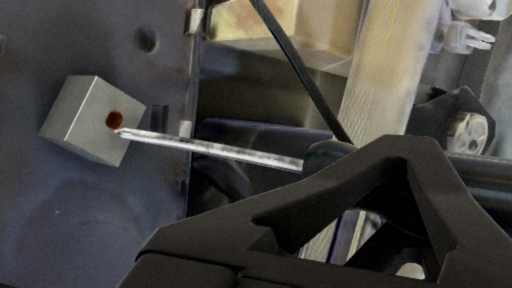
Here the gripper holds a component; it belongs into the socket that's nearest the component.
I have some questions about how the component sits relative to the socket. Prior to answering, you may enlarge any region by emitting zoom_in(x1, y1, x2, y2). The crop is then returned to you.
zoom_in(60, 100, 160, 200)
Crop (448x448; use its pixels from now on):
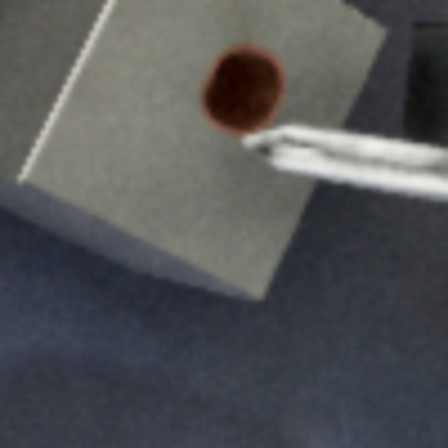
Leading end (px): [246, 140]
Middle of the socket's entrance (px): [243, 90]
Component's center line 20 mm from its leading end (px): [413, 168]
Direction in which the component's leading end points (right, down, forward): [-0.84, -0.13, 0.53]
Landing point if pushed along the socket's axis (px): [229, 138]
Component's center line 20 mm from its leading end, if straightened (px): [368, 160]
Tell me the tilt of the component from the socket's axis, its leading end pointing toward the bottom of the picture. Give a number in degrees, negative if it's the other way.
-1
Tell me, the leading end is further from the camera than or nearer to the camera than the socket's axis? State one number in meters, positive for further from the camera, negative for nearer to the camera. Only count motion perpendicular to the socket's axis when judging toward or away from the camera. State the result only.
-0.0007
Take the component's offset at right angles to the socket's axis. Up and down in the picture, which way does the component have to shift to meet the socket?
Up
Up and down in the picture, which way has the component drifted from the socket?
Down
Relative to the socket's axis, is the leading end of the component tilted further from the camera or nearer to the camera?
Nearer
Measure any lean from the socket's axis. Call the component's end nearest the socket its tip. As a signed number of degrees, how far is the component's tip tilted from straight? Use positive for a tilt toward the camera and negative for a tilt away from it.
+14°
